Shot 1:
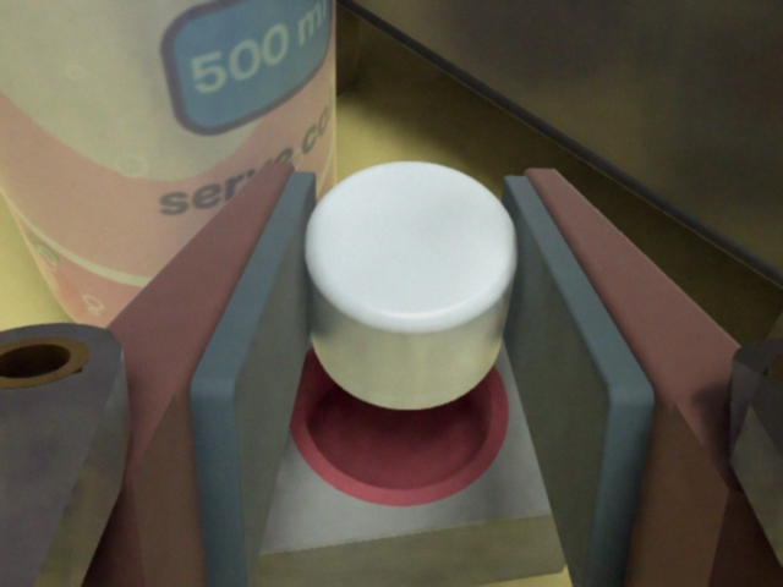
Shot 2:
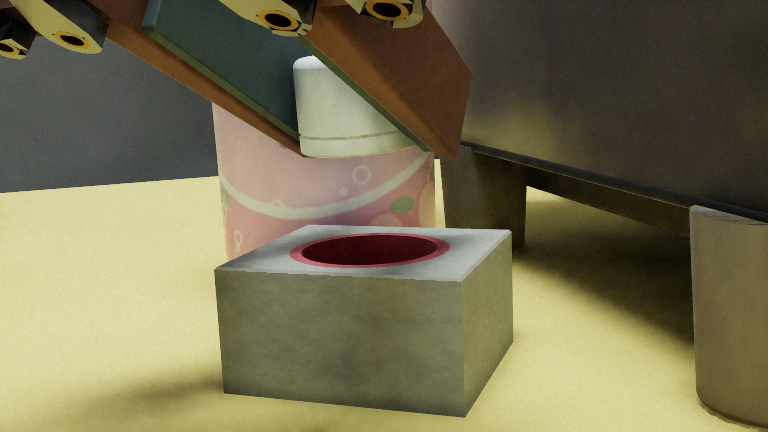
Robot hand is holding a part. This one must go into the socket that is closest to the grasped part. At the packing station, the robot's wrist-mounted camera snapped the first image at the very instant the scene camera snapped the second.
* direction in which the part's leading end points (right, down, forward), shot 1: [-0.01, 0.57, 0.82]

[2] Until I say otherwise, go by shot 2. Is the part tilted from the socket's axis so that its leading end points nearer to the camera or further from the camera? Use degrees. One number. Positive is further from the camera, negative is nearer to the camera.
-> 3.1

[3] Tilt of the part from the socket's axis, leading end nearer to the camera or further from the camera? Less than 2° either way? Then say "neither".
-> further
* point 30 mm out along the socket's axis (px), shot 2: (363,115)
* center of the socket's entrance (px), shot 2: (369,248)
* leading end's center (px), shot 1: (406,324)
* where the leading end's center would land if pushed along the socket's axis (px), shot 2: (366,250)
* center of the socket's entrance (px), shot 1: (398,401)

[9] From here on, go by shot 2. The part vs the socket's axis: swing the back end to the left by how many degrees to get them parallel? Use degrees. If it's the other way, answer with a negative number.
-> -3.2

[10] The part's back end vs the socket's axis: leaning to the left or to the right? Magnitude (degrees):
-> 3.2° left

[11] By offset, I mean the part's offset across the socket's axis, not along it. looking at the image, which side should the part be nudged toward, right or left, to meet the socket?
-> right

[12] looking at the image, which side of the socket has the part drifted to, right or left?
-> left
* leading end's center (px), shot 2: (361,146)
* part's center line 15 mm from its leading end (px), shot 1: (410,259)
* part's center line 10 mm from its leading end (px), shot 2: (356,100)

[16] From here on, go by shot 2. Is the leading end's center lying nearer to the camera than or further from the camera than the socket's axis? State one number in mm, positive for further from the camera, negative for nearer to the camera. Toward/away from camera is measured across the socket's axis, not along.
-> -1.6
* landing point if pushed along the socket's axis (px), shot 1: (399,411)
